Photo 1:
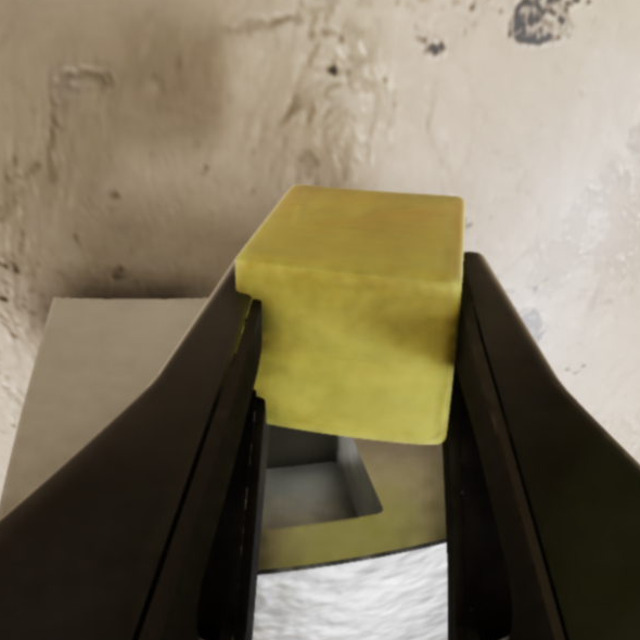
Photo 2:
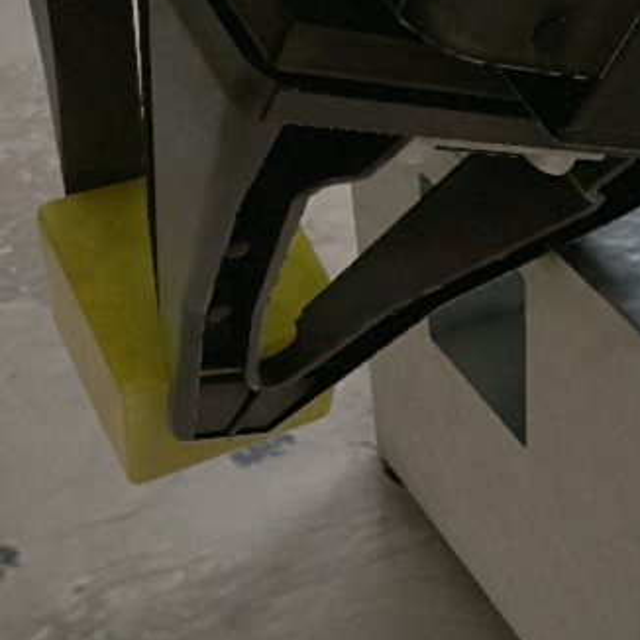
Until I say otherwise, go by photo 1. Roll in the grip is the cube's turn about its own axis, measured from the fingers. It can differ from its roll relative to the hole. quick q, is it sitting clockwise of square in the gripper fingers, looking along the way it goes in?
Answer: yes
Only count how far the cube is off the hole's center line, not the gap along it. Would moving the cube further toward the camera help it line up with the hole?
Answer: Yes
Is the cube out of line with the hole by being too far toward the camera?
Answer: No
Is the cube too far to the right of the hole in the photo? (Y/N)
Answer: Y
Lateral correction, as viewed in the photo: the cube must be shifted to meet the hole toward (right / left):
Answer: Left
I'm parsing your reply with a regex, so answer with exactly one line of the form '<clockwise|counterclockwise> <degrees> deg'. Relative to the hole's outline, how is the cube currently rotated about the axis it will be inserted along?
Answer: clockwise 25 deg
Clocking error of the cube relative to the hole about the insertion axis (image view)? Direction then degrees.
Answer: CW 25 deg
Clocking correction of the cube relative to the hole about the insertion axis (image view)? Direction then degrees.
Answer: CCW 25 deg
